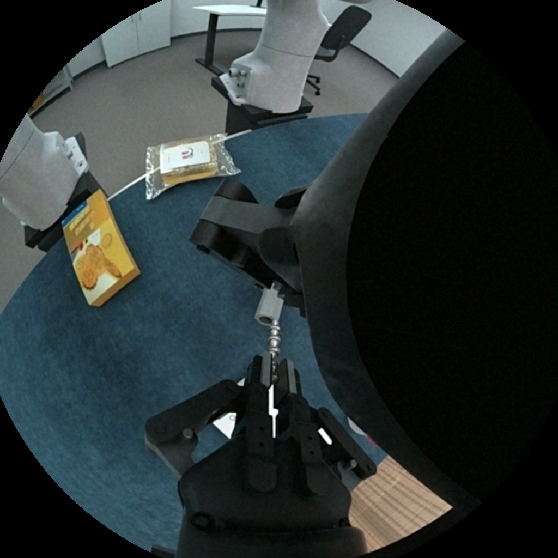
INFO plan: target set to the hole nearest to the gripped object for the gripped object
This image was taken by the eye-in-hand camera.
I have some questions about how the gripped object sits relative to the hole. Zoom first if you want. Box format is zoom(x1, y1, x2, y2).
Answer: zoom(220, 290, 320, 390)
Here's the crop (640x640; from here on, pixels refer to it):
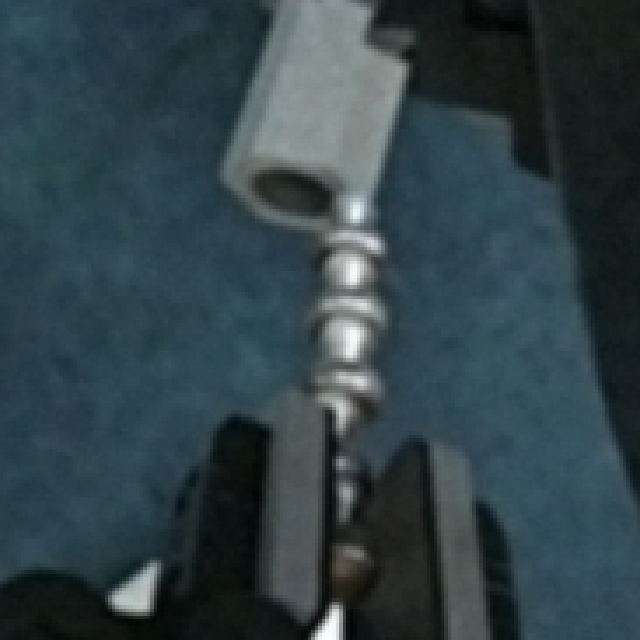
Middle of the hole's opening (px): (293, 194)
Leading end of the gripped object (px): (352, 205)
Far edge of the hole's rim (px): (288, 215)
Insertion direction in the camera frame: [0.22, -0.72, 0.66]
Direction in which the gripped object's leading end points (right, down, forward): [0.02, -0.39, 0.92]
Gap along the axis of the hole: 2.4 mm
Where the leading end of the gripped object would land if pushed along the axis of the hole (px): (355, 193)
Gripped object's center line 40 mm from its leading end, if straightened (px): (289, 427)
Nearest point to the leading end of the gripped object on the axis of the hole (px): (289, 205)
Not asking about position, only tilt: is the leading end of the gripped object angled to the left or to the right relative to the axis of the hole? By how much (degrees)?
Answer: Left, 6°
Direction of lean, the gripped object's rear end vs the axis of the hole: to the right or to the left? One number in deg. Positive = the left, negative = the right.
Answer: -6
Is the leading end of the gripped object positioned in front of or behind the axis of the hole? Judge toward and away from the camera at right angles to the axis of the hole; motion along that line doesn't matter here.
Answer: In front
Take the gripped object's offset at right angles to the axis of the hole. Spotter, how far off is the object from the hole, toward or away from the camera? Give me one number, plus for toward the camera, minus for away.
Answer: +6.2 mm
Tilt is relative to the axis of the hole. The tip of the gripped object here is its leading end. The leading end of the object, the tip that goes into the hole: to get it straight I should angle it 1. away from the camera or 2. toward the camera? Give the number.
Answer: 2
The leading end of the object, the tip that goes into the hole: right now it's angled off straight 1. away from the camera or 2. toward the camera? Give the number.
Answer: 1
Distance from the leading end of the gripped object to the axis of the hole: 11.7 mm
